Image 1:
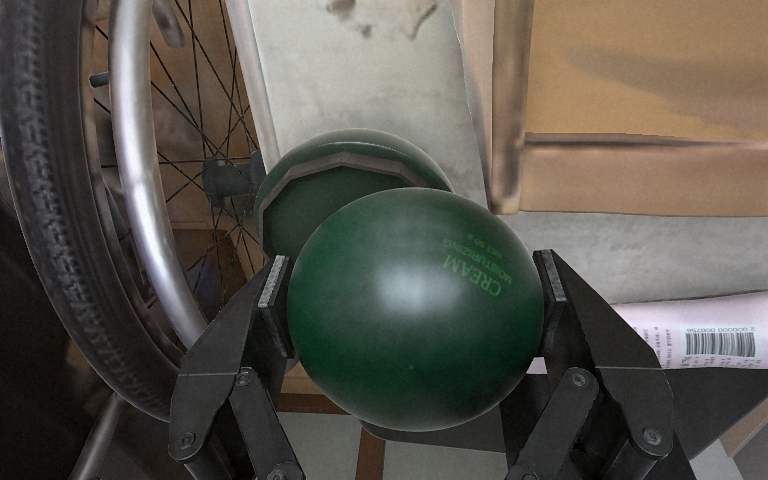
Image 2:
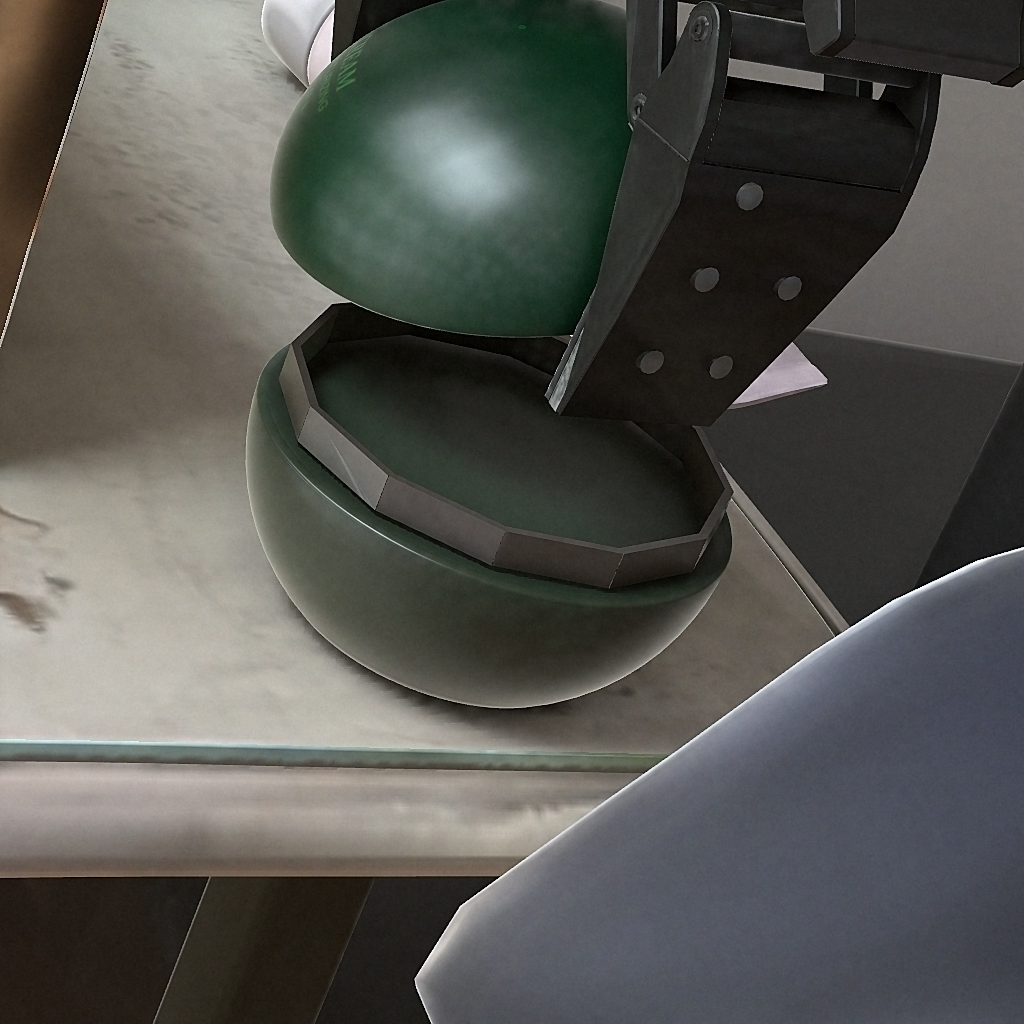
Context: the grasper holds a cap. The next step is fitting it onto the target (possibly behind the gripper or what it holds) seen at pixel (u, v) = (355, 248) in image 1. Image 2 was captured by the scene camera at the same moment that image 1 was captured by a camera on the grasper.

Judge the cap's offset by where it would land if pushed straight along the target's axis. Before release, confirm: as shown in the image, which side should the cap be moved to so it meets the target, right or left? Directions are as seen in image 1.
Left
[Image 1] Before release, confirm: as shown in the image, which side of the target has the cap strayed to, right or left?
Right
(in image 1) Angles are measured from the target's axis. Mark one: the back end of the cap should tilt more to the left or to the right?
right
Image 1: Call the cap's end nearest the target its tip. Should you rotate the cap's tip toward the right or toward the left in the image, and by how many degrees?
Toward the left, 2°
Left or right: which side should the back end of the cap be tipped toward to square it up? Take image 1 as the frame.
Right
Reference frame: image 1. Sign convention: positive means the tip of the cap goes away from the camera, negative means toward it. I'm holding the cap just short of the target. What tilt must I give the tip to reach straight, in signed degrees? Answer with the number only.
-21
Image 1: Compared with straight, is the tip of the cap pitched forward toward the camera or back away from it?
The tip is pitched back away from the camera.
